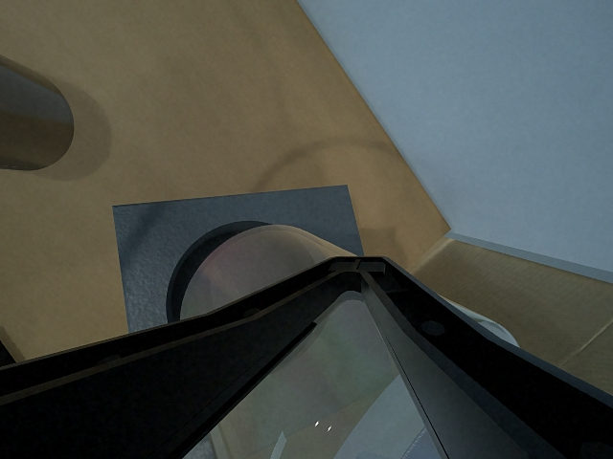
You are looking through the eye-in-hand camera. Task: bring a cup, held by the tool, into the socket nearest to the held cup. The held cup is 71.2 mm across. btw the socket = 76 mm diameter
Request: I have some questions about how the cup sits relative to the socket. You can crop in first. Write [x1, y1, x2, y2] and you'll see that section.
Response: [80, 89, 450, 459]
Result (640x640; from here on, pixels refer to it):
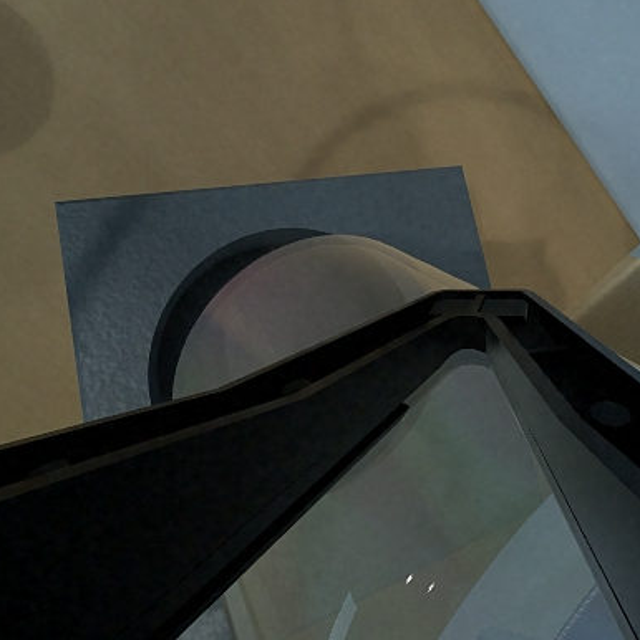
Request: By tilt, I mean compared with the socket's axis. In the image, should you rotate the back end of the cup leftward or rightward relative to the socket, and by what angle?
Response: Leftward, 9.7°
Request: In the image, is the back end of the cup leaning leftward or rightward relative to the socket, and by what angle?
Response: Rightward, 9.7°
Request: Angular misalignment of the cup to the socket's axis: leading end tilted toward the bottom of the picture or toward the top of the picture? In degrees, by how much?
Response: up, 21.8 deg
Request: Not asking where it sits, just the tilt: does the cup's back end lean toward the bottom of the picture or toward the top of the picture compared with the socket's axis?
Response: down
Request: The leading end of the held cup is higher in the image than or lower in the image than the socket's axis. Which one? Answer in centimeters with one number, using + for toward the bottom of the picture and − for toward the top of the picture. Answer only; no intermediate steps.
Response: +0.3
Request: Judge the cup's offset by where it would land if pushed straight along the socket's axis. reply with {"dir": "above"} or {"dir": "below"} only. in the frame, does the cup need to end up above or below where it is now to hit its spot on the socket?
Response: {"dir": "above"}
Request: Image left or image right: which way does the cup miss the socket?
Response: Image right
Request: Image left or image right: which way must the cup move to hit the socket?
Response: Image left
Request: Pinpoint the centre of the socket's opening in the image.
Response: (298, 357)
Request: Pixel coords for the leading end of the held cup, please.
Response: (328, 372)
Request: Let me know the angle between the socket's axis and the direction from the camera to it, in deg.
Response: 11.6 deg
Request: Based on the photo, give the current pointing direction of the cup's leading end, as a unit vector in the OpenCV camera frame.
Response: [-0.51, -0.20, 0.84]
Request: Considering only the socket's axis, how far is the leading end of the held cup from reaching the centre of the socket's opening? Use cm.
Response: Can't tell exactly from nearly end-on: roughly 1.4 to 2.8 cm. A look from the side would help.
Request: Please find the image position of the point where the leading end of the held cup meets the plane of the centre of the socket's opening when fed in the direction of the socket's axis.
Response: (312, 368)
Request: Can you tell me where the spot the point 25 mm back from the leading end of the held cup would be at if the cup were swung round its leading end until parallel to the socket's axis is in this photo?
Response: (361, 381)
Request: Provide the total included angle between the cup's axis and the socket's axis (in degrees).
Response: 24.1 deg
